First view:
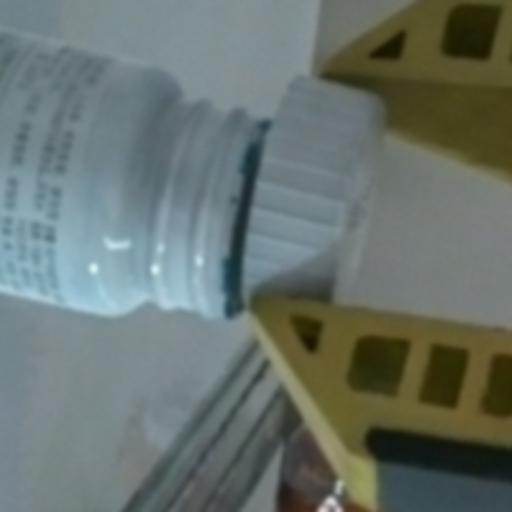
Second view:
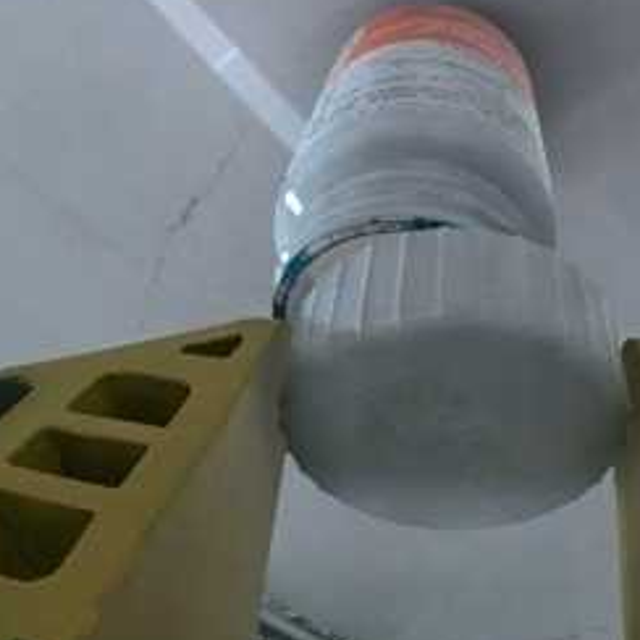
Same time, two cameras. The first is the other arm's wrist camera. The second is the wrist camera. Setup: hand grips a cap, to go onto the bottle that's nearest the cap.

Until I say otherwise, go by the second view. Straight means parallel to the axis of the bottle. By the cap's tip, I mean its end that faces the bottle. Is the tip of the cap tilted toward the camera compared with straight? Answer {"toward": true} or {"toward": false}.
{"toward": true}
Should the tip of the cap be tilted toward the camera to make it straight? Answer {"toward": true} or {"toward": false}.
{"toward": false}
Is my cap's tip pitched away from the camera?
No.
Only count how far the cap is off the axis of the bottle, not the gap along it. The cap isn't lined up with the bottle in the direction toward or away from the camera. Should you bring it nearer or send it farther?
Nearer
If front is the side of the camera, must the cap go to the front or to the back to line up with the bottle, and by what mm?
To the front, 2 mm.
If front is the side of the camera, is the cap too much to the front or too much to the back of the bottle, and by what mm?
Too much to the back, 2 mm.
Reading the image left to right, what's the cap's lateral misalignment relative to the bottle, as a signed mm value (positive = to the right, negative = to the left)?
+7 mm
